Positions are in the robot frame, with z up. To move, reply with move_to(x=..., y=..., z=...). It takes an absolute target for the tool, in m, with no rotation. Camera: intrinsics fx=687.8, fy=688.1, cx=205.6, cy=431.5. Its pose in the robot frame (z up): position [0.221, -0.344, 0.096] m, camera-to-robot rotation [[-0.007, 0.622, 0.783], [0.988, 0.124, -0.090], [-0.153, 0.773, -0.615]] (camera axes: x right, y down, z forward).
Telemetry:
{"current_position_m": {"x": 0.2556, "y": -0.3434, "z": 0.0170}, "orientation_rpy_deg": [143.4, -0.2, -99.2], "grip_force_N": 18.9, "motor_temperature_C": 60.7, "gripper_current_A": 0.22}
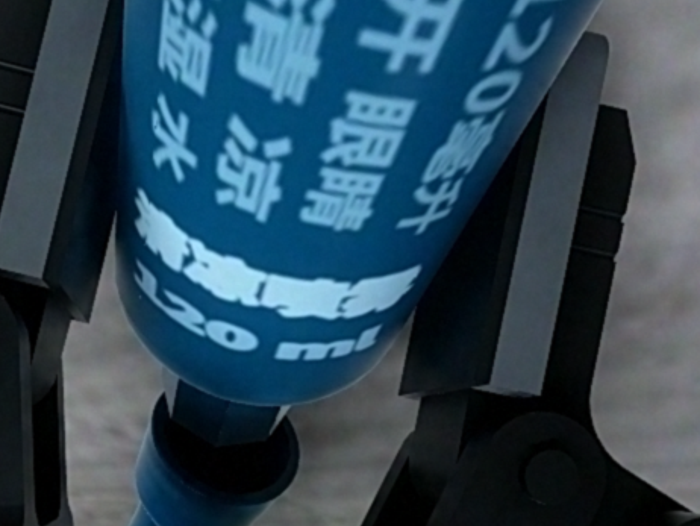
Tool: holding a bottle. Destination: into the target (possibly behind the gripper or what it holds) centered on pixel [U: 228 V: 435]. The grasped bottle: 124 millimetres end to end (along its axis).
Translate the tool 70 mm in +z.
move_to(x=0.2556, y=-0.3434, z=0.0870)
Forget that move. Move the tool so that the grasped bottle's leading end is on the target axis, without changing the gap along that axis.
move_to(x=0.2568, y=-0.3398, z=0.0189)
